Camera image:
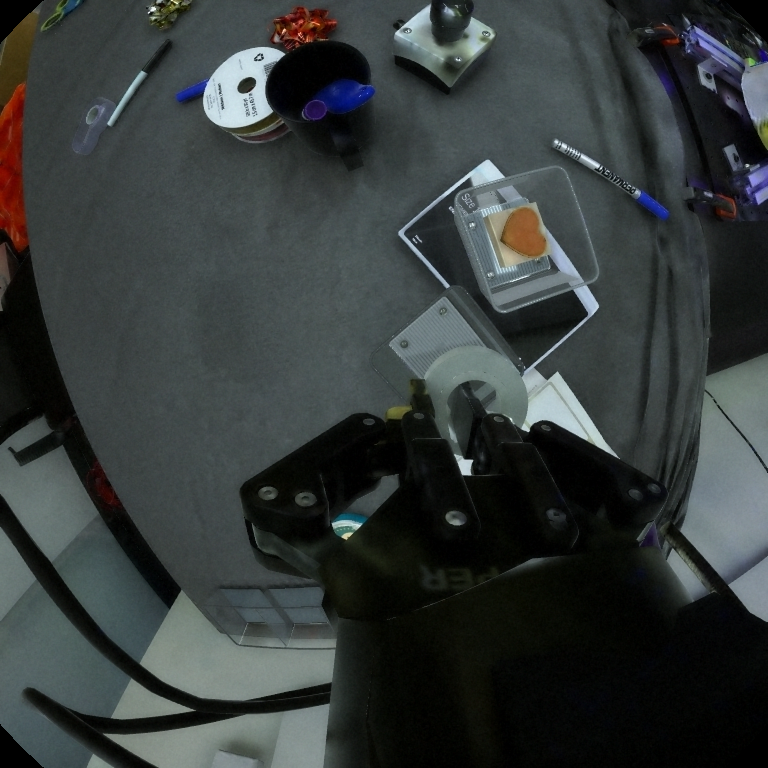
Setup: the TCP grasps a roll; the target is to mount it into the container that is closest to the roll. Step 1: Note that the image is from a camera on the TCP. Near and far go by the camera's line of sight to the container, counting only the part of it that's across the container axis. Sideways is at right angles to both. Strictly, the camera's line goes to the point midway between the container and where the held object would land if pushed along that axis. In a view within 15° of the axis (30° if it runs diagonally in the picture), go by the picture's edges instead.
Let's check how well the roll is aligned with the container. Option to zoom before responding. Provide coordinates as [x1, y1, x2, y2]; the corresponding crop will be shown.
[290, 170, 620, 500]
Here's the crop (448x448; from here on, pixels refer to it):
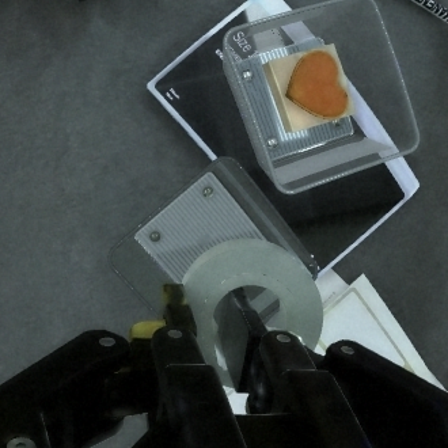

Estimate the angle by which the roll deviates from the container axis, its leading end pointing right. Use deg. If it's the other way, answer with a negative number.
+4

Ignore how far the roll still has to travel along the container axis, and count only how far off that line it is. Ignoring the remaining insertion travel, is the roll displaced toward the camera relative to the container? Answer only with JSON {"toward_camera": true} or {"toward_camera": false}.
{"toward_camera": true}

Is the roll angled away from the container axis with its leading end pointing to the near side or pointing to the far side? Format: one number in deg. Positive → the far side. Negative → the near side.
+5

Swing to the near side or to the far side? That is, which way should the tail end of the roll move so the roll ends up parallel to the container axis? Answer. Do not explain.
Far side
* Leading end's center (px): (245,306)
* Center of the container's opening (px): (216,266)
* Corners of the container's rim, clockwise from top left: (105,258), (227,154), (320,274), (204,365)
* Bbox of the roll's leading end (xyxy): [177, 238, 312, 368]
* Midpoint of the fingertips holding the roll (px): (200,310)
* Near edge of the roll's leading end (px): (215,245)
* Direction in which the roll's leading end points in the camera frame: [0.15, -0.27, 0.95]

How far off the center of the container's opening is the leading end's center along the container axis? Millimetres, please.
Hard to tell at this size: probably 99 to 129 mm. A closer look would help.
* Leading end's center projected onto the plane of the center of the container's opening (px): (212,246)
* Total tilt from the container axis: 6 degrees
